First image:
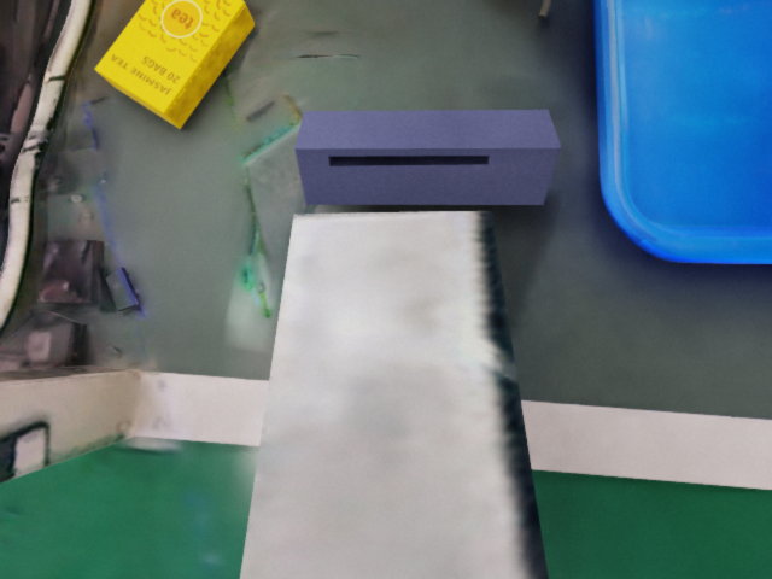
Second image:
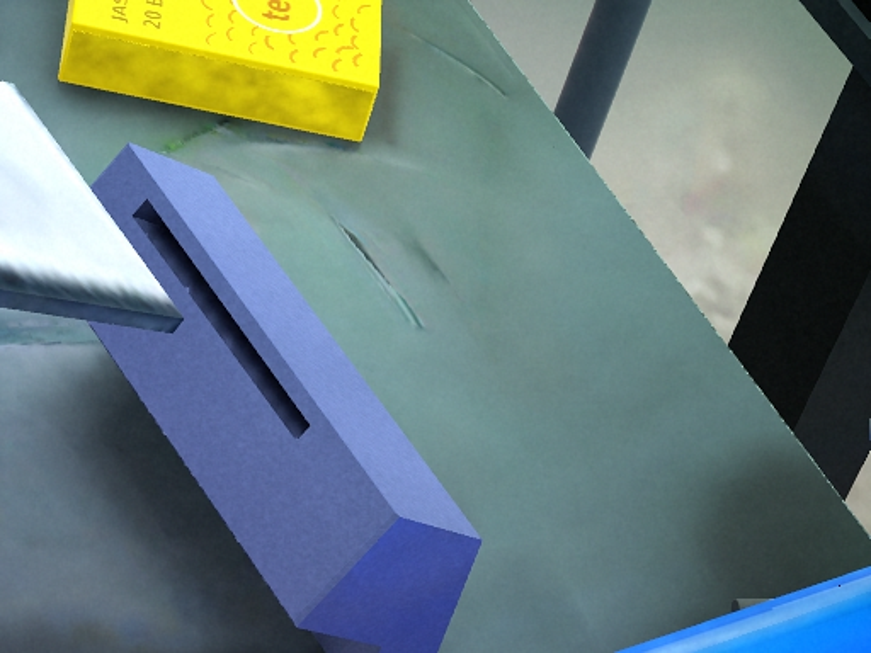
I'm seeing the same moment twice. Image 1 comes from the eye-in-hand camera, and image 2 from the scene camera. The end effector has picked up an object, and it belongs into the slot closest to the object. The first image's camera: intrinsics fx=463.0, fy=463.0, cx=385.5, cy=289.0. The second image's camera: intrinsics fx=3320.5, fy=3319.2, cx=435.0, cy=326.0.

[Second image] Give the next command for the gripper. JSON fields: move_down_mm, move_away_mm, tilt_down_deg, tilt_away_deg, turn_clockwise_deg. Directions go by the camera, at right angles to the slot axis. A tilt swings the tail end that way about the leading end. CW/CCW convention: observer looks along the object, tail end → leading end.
{"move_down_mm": 14.1, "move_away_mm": 0.1, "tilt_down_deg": -7, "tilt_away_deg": -2, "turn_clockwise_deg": 0}
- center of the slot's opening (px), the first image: [408, 161]
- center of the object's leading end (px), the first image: [392, 216]
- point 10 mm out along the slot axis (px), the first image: [408, 173]
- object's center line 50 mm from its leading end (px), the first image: [392, 326]
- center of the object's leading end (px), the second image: [90, 206]
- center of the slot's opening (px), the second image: [218, 317]
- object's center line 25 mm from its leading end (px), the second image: [10, 191]
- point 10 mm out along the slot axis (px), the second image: [192, 308]
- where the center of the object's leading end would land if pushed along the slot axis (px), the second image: [239, 261]
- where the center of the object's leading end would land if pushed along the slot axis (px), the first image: [394, 138]
